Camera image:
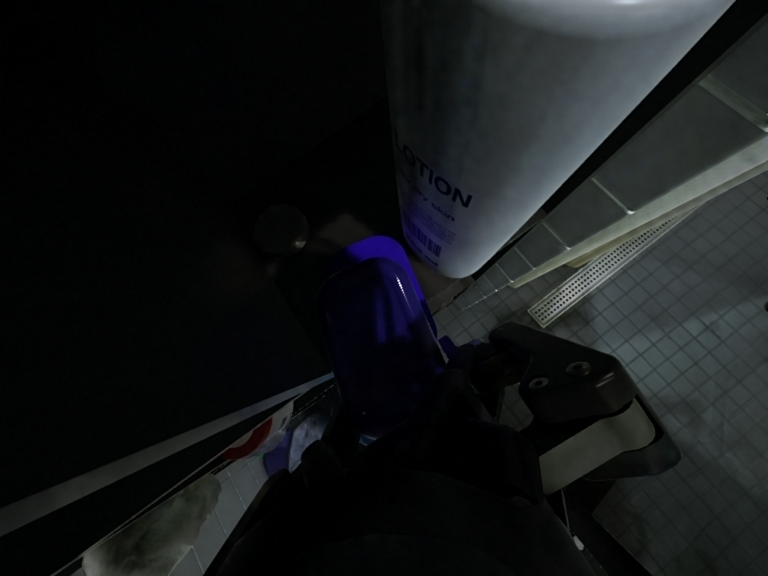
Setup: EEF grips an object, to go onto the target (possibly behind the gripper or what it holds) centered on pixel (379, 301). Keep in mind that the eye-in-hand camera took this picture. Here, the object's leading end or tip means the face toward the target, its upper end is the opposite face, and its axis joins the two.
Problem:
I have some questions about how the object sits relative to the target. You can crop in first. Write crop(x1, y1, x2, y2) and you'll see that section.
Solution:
crop(220, 180, 580, 540)
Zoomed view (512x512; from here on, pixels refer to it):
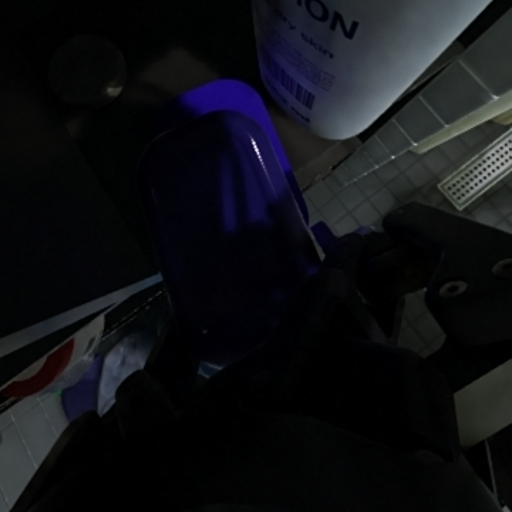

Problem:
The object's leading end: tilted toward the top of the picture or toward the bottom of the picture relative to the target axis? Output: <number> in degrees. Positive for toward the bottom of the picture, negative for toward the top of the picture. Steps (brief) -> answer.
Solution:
Leading end at (225, 229)
10 mm back along its center line: (219, 229)
If it were straight, that would be at (221, 230)
The difference has a component of 0.3 px toward the top of the picture
At about 2.38 px/mm, that's 0.3 / 2.38 = 0.1 mm
Its upper end leans asin(0.1 / 10) = 1° that way, so its leading end points toward the bottom of the picture
Answer: 1

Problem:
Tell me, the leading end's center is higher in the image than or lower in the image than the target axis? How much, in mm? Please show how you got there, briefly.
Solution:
Leading end at (225, 229), target at (227, 172)
Gap along the axis ≈ 35.9 mm
Pushed straight on, it lands at (233, 229)
Its miss has a component of 56.8 px toward the bottom of the picture
Scale that way ≈ 1.79 px/mm
Offset = 56.8 / 1.79 = 31.7 mm
Answer: 31.7 mm lower

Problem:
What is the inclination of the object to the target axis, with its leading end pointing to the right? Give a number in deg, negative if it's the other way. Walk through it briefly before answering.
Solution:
Leading end at (225, 229)
10 mm back along its center line: (219, 229)
If it were straight, that would be at (221, 230)
The difference has a component of 2.5 px to the left
At about 2.31 px/mm, that's 2.5 / 2.31 = 1.1 mm
Its upper end leans asin(1.1 / 10) = 6° that way, so its leading end points to the right
Answer: 6

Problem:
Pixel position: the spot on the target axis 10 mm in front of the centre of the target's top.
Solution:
(224, 169)

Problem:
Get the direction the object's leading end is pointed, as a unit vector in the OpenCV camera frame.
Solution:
[0.22, 0.21, 0.95]

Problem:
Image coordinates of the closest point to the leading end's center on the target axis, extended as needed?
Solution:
(217, 161)
